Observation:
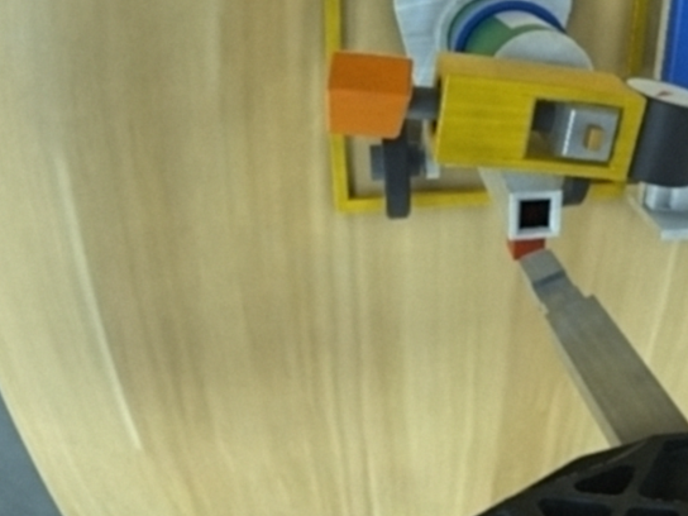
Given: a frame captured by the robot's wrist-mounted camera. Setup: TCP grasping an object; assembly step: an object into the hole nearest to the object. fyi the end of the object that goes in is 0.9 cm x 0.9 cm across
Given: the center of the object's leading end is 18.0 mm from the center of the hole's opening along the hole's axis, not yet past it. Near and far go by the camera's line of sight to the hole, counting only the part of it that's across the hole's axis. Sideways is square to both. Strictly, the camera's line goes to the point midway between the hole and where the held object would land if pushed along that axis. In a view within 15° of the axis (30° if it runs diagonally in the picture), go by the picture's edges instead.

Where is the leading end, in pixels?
x=534, y=262
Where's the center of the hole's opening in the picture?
x=535, y=215
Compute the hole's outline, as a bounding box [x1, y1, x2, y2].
[517, 198, 553, 232]
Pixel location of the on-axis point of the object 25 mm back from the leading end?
x=566, y=311
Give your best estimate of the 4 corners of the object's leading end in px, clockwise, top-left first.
x=517, y=256, x=543, y=246, x=550, y=268, x=525, y=278
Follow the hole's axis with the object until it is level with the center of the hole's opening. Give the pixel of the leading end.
x=519, y=231
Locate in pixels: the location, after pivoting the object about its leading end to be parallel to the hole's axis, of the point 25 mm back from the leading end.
x=560, y=316
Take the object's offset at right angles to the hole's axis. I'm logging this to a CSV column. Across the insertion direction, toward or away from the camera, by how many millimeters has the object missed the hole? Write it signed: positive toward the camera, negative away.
-2.1
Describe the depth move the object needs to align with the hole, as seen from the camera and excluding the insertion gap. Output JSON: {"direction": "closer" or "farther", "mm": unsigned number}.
{"direction": "closer", "mm": 2.1}
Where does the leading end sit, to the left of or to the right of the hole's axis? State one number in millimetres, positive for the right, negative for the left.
-6.3
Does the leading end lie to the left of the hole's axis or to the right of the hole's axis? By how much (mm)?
6.3 mm left
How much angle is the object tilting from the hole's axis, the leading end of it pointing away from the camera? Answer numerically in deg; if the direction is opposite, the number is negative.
0.7
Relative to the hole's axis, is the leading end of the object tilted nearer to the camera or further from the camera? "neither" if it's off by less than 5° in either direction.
neither
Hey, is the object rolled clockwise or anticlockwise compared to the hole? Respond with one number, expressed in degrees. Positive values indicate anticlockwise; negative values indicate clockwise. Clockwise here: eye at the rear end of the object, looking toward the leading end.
17.3
